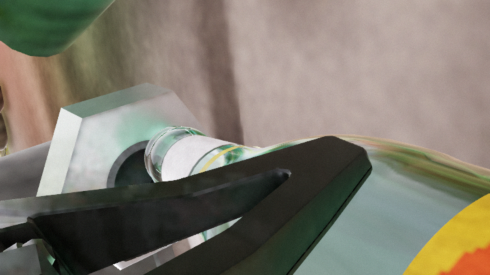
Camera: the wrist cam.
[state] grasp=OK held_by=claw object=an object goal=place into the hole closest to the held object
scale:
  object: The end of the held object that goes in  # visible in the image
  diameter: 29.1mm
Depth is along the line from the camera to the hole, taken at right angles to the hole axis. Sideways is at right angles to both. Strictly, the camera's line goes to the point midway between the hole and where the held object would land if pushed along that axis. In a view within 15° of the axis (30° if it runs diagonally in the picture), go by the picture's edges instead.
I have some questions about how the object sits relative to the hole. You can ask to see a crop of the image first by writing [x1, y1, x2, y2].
[80, 65, 290, 275]
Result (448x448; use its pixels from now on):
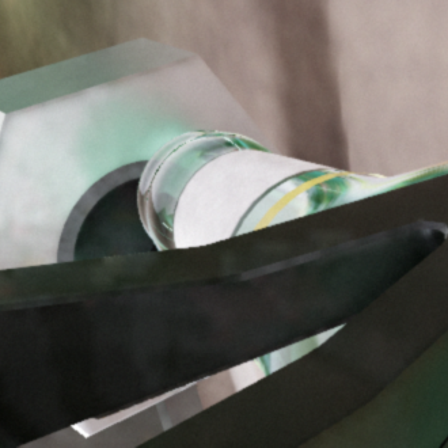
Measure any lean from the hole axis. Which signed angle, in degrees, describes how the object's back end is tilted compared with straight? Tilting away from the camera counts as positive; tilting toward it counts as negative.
-8°
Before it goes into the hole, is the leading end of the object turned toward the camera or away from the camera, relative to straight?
away
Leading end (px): [196, 191]
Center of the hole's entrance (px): [142, 248]
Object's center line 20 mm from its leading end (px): [234, 215]
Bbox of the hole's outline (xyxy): [73, 176, 206, 318]
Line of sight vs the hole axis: 33°
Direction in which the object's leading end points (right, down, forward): [-0.48, -0.20, 0.85]
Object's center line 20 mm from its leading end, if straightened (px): [248, 216]
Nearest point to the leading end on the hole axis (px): [157, 257]
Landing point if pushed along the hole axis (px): [180, 183]
